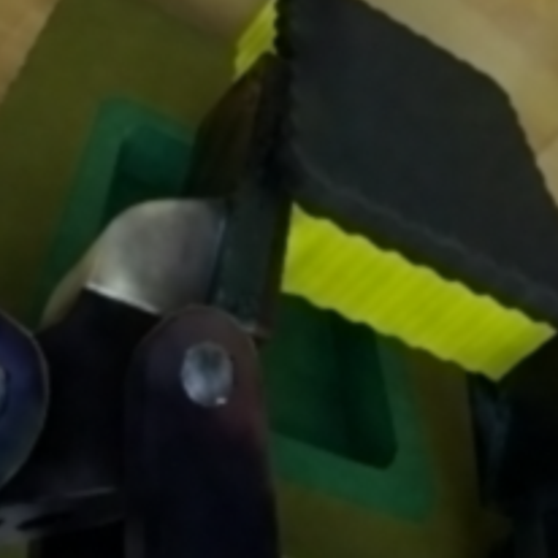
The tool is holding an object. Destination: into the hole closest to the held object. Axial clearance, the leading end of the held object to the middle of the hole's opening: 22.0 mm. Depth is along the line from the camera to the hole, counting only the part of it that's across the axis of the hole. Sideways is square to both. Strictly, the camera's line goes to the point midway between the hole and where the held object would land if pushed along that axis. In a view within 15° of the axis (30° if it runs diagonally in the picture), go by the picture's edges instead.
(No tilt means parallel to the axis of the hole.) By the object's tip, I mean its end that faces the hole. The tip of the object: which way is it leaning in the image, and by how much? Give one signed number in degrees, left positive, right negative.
4.7°
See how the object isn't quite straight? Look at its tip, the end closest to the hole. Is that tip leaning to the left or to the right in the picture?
Left
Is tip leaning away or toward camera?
away
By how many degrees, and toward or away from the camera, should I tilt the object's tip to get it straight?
6.4 degrees, toward the camera.
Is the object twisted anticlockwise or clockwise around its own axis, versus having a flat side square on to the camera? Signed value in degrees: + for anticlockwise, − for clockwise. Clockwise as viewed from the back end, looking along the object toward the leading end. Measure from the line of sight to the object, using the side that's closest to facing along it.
34.8
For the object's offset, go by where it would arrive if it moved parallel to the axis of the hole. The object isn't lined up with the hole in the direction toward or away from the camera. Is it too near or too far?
Too far
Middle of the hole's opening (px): (246, 271)
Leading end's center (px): (356, 190)
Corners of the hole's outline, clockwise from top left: (128, 115), (352, 222), (404, 479), (64, 356)
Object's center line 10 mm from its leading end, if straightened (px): (391, 145)
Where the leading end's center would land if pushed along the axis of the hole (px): (283, 284)
